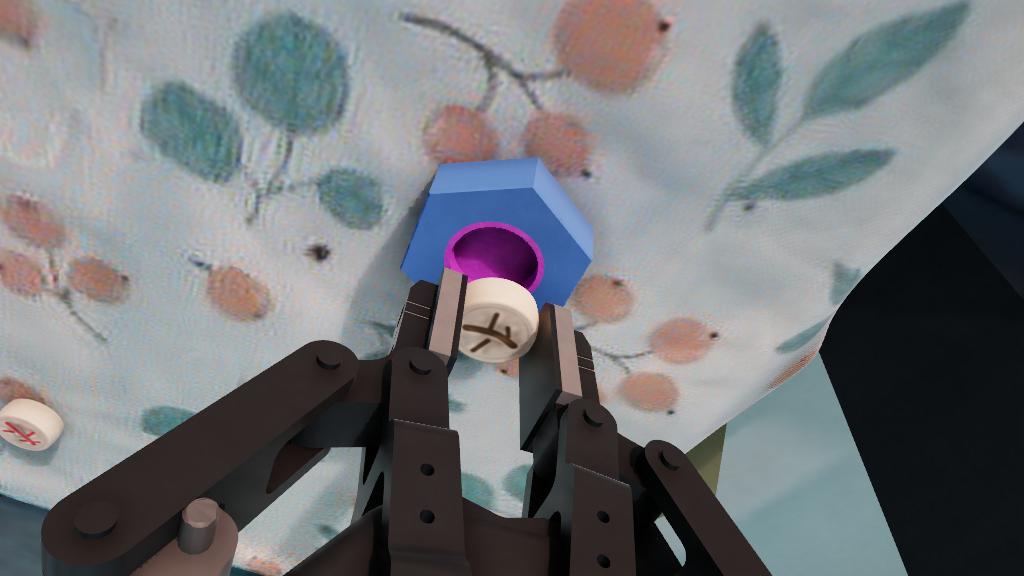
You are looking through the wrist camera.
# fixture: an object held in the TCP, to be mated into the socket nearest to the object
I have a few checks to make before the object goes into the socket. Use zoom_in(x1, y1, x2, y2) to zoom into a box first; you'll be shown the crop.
zoom_in(450, 200, 620, 370)
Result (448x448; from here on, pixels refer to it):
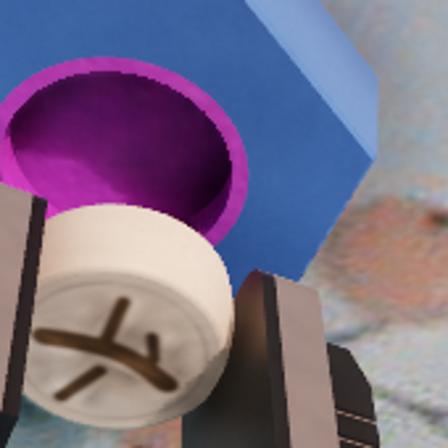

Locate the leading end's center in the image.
[118, 287]

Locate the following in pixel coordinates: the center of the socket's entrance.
[115, 171]

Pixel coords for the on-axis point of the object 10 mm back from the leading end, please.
[110, 352]

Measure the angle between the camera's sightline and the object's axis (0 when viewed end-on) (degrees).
43°

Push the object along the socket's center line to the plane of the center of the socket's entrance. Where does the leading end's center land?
[132, 214]

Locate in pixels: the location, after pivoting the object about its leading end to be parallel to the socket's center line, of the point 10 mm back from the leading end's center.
[106, 348]

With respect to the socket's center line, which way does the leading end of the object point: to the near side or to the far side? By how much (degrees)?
Near side, 3°

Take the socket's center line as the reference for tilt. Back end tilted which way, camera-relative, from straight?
Away from the camera.

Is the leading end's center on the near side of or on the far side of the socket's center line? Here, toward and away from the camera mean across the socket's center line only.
Far side

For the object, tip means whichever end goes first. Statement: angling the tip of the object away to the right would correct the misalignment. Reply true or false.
true

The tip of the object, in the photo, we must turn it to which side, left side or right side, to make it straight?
right
